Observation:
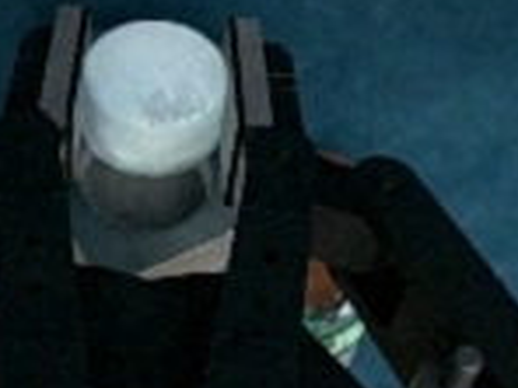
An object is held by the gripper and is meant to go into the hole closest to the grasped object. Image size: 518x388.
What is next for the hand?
Tilt the object's rear end 4° towards the camera, pivoting on its leading end. Then guide it straight in.
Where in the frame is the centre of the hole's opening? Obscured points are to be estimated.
[145, 172]
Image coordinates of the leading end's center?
[151, 120]
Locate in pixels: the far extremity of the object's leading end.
[156, 68]
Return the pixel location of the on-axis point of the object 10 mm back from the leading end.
[153, 90]
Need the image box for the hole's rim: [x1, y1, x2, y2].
[78, 118, 211, 231]
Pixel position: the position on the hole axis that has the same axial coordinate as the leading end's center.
[151, 119]
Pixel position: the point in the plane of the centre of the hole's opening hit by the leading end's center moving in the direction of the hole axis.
[145, 173]
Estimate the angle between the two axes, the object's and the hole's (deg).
4
